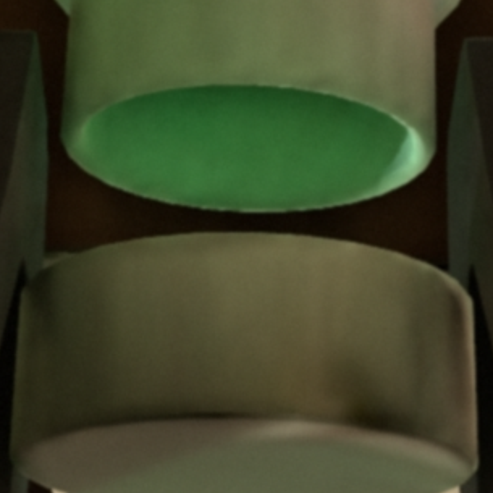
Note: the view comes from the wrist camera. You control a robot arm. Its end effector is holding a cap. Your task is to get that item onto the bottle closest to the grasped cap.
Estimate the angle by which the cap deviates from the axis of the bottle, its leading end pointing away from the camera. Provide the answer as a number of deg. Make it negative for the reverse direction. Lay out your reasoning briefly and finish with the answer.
If it were straight, the cap would be seen about 73° from end-on
It's seen about 73° from end-on
Its tail end leans 73 - 73 = 0°
Final answer: 0
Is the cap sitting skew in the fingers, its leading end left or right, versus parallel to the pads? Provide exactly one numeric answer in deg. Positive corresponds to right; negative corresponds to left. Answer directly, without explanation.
0
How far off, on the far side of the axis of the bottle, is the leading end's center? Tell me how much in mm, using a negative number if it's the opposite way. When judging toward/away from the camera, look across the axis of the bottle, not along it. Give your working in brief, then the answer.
Leading end at (246, 301), bottle at (248, 151)
Gap along the axis ≈ 9.3 mm
Pushed straight on, it lands at (250, 167)
Its miss has a component of 15.5 px away from the camera
Scale that way ≈ 5.33 px/mm
Offset = 15.5 / 5.33 = 2.9 mm
Final answer: +2.9
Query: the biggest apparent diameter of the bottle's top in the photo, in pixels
377 px
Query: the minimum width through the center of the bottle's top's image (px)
135 px
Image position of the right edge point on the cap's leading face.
(472, 306)
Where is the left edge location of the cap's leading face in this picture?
(20, 297)
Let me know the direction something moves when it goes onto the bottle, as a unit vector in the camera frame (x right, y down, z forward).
[0.03, -0.89, 0.46]
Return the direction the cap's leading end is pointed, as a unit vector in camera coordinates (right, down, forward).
[0.02, -0.89, 0.46]
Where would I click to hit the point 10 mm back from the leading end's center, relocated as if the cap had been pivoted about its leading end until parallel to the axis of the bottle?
(241, 456)
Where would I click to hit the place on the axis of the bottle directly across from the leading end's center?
(243, 288)
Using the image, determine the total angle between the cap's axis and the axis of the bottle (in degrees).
1°
